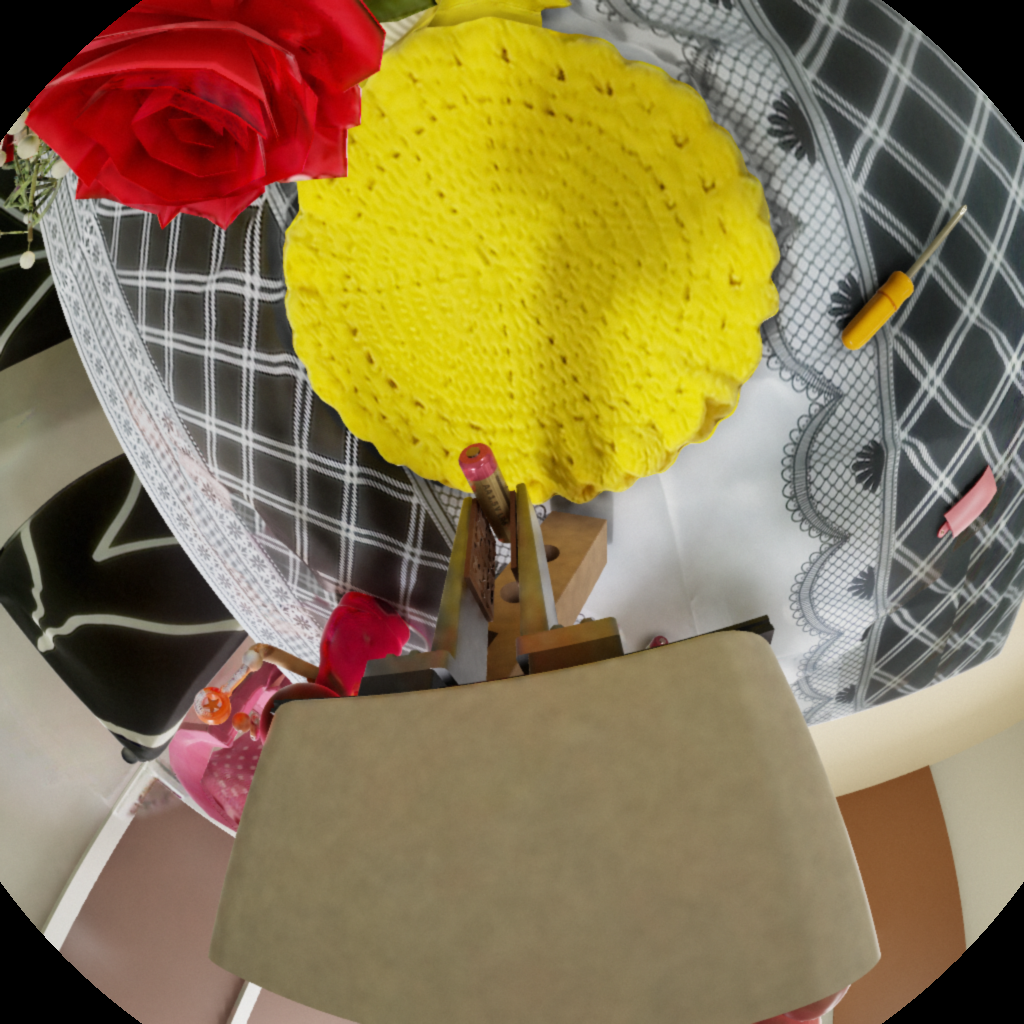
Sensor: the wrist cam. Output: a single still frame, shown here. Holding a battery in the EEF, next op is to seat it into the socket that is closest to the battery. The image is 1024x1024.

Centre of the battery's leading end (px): (511, 532)
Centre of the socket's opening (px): (516, 591)
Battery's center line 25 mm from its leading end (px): (493, 495)
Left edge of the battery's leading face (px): (496, 536)
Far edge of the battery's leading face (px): (508, 521)
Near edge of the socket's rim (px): (517, 602)
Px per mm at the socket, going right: 2.0
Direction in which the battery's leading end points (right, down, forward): [0.29, 0.64, 0.71]
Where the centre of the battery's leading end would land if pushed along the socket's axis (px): (519, 591)
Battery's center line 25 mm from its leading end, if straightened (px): (504, 483)

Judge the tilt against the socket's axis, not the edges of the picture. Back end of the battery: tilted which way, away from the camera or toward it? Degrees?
Toward the camera, 16.6°

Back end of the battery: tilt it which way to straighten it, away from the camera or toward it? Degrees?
Away from the camera, 16.6°

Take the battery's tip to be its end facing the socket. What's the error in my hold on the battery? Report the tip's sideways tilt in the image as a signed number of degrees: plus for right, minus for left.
11.6°

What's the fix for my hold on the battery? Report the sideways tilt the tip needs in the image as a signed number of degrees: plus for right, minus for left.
-11.6°
